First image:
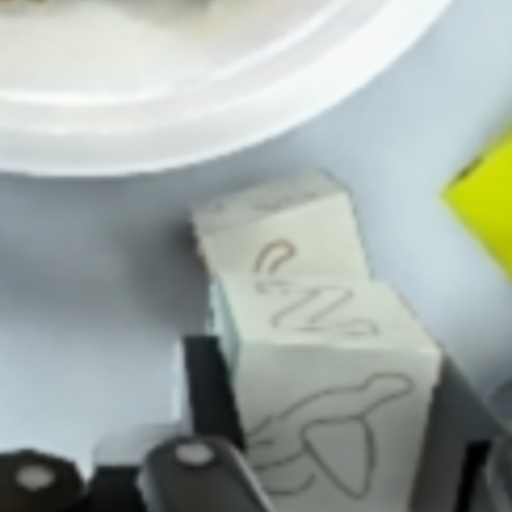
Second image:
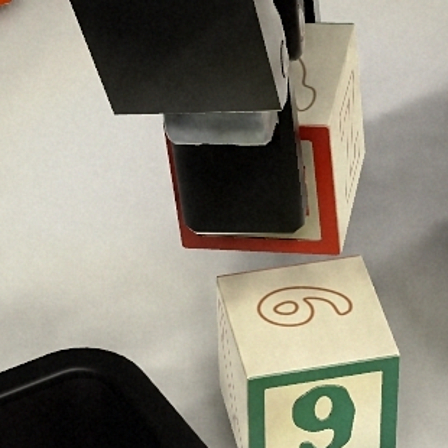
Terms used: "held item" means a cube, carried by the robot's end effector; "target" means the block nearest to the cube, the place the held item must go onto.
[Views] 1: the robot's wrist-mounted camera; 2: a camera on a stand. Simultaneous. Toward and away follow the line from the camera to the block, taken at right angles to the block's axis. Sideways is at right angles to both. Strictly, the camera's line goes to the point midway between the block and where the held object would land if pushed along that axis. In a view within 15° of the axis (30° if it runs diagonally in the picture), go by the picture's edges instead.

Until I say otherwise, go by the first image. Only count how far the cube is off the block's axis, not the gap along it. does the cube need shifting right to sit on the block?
yes

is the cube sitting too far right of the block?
no

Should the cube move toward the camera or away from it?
toward

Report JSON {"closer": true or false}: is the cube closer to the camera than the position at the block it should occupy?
{"closer": false}

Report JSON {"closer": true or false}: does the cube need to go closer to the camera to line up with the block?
{"closer": true}

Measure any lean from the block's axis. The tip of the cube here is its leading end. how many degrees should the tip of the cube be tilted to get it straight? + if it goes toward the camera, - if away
-5°

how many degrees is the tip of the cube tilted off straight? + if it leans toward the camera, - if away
+5°

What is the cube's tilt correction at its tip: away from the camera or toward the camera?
The tip needs 5° away from the camera.

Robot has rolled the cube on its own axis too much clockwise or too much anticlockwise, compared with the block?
clockwise
